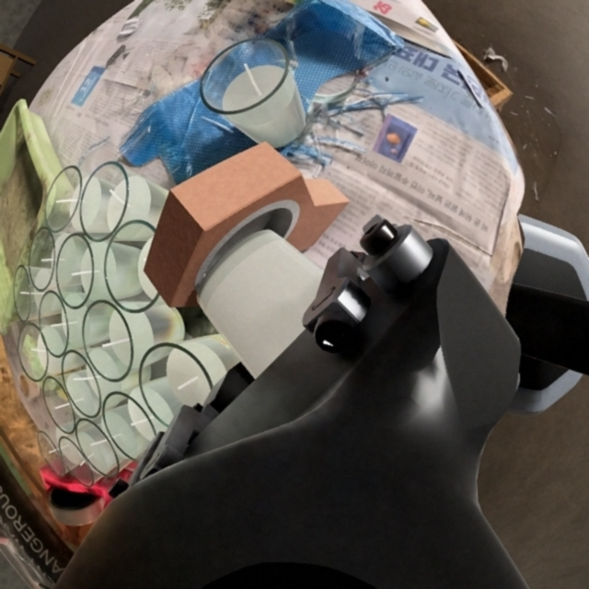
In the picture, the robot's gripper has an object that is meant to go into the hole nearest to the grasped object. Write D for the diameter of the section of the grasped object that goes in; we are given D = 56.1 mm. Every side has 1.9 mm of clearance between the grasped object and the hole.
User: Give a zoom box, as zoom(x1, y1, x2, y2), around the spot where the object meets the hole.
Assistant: zoom(90, 120, 340, 370)
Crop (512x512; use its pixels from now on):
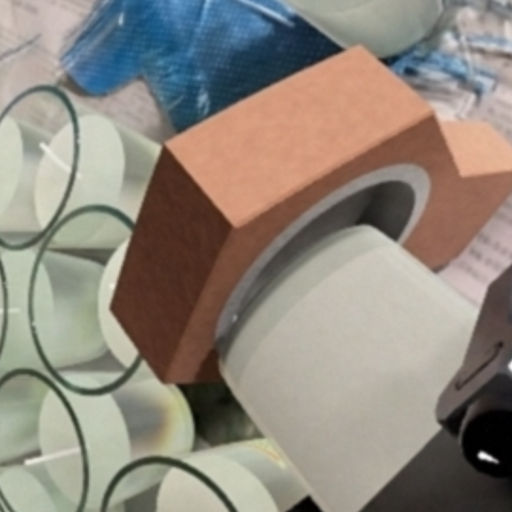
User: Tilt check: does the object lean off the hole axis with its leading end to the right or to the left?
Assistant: Left
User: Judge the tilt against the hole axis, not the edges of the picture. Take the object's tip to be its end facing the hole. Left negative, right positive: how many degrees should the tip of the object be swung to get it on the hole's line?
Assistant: 2.2°
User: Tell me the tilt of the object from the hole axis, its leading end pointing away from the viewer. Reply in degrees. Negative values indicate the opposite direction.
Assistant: -1.2
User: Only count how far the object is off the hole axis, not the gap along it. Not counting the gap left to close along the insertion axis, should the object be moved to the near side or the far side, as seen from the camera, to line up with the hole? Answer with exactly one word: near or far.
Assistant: far
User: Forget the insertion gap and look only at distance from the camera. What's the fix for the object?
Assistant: Move it away from the camera.
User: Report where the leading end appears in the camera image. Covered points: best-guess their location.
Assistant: (298, 300)
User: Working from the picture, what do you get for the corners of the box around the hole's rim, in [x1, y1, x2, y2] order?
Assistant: [232, 180, 415, 348]
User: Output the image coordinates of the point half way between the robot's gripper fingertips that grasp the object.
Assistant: (417, 408)
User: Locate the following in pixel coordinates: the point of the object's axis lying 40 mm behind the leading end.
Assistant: (408, 416)
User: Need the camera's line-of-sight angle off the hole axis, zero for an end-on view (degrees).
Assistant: 70.3°
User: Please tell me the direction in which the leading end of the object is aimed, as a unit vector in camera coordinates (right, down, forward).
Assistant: [-0.69, -0.71, 0.12]
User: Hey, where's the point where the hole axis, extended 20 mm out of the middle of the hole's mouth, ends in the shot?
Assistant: (378, 324)
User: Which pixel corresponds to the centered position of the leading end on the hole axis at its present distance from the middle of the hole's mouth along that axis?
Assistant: (333, 274)
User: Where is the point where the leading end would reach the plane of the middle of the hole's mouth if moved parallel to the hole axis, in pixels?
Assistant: (292, 294)
